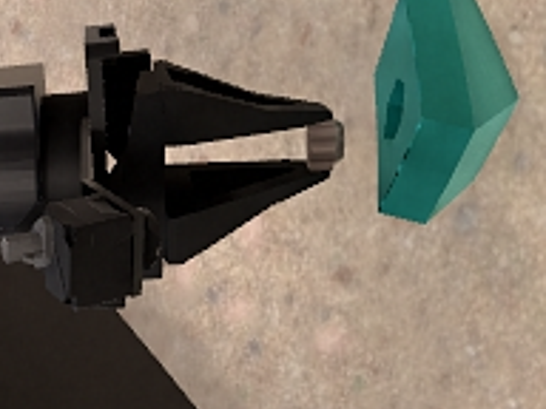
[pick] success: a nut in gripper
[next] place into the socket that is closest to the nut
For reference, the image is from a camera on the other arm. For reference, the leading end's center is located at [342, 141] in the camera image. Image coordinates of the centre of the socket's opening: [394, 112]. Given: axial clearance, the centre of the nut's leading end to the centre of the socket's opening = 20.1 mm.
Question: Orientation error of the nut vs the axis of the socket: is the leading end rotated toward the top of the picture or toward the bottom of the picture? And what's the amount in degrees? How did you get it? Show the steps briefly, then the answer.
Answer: Leading end at [342, 141]
10 mm back along its center line: [319, 142]
If it were straight, that would be at [320, 135]
The difference has a component of 6.5 px toward the bottom of the picture
At about 2.65 px/mm, that's 6.5 / 2.65 = 2.5 mm
Its back end leans asin(2.5 / 10) = 14° that way, so its leading end points toward the top of the picture
So: Up, 14 deg
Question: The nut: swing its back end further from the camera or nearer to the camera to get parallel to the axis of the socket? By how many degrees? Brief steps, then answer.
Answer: If it were straight, the nut would be seen about 78° from end-on
It's seen about 83° from end-on
Its back end leans 83 - 78 = 5° further from the camera, so its leading end points nearer to the camera
So: Nearer, 5 deg
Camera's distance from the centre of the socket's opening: 33.1 cm
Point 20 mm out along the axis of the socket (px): [351, 101]
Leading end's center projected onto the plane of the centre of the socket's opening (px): [385, 151]
